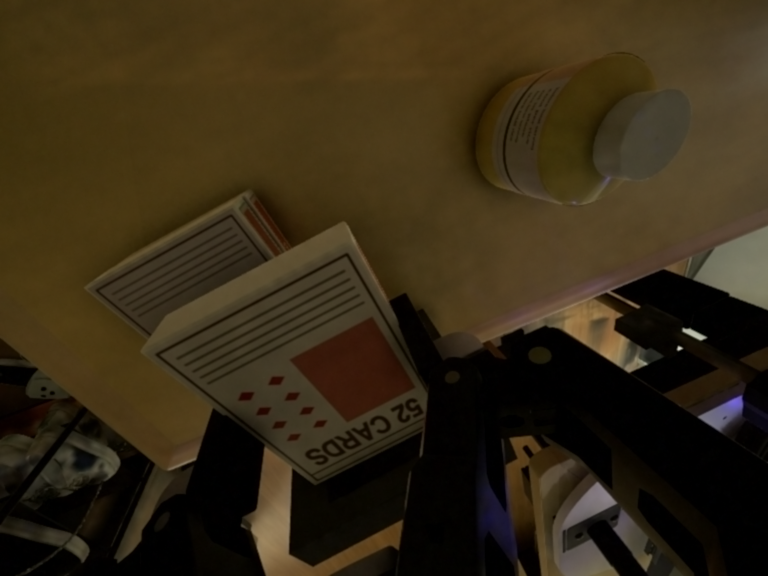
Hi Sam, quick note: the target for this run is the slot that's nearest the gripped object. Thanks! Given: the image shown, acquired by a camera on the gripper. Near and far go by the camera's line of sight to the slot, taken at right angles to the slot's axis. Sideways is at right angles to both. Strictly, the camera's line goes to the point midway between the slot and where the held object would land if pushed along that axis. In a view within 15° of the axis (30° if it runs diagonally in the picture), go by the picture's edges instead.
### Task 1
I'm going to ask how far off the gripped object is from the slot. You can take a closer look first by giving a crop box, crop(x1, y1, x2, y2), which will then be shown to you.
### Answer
crop(150, 170, 520, 540)
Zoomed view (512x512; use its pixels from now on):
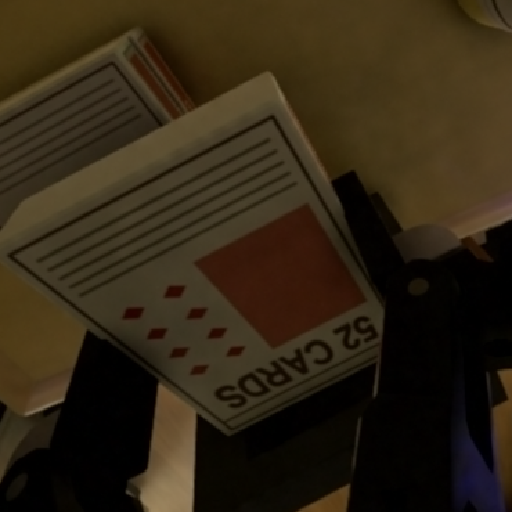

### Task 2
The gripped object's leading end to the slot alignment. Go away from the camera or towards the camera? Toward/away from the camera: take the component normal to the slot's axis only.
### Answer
towards

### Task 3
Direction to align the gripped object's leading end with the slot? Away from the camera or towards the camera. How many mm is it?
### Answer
towards, 5.4 mm

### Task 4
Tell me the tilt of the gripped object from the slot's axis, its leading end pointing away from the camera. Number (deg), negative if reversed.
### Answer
1

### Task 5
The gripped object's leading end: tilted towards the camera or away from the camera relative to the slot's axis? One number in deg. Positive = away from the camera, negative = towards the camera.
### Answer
1

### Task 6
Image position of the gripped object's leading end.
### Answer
(315, 364)

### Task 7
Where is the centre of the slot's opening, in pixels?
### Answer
(334, 382)

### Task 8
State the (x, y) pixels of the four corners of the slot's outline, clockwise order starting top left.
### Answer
(242, 402), (412, 312), (437, 360), (246, 462)

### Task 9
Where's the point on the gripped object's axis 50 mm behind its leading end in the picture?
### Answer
(235, 269)

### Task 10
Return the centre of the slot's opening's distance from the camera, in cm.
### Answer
15.1 cm

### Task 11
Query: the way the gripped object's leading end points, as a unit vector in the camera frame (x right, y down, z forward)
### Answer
[0.41, 0.75, 0.52]

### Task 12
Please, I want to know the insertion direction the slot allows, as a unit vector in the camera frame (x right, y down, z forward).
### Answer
[0.42, 0.75, 0.51]

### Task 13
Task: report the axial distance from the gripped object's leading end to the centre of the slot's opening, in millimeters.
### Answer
6.1 mm

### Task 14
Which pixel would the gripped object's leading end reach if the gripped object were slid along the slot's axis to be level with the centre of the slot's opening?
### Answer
(323, 373)
